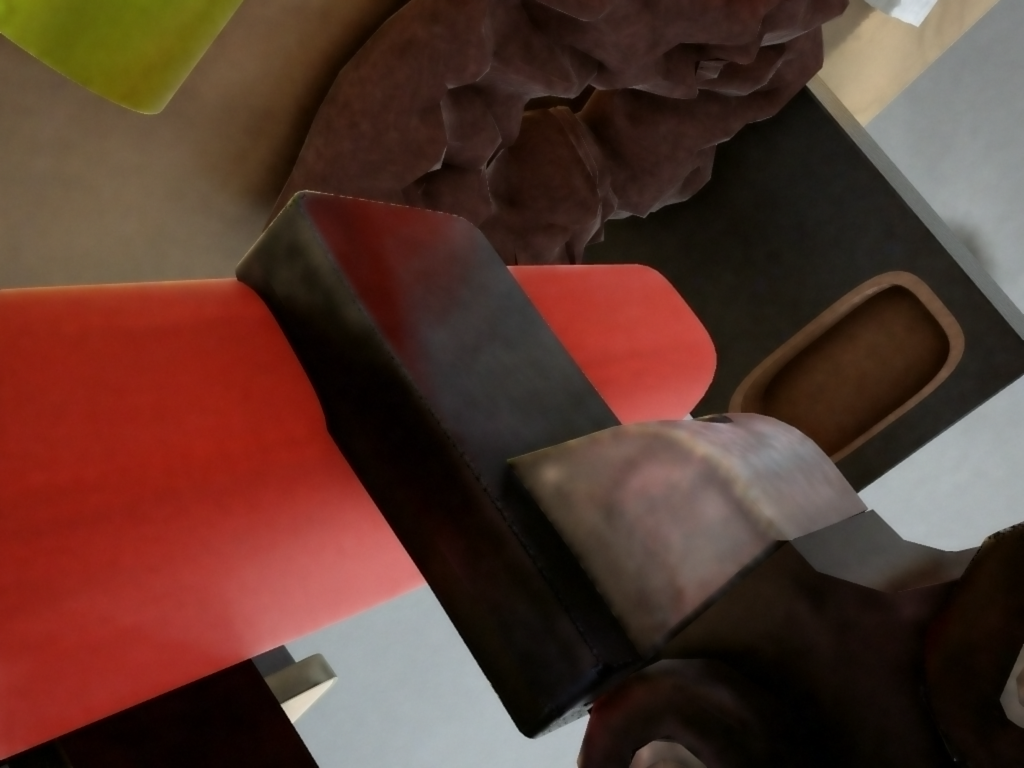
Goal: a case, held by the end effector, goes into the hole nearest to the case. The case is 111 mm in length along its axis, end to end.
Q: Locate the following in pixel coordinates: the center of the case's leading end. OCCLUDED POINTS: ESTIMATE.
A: (567, 410)
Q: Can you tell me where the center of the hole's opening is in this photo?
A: (840, 379)
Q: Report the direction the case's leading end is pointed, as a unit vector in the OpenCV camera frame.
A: [0.49, -0.09, 0.87]
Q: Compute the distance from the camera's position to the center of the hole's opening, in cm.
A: 24.6 cm
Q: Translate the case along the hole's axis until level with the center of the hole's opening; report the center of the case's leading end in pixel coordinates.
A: (801, 357)
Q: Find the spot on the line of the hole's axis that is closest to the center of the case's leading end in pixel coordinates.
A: (627, 447)
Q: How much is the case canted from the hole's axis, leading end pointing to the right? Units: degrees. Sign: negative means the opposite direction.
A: 1
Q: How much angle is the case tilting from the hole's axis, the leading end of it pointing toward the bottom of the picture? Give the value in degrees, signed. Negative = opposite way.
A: -1
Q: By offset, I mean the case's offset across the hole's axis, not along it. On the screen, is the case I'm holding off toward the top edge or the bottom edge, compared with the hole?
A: top
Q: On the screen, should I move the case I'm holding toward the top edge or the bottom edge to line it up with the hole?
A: bottom
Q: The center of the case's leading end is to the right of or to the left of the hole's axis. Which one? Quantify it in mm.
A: 8.1 mm left
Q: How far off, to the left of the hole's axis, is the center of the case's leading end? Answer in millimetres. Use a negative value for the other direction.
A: 8.1
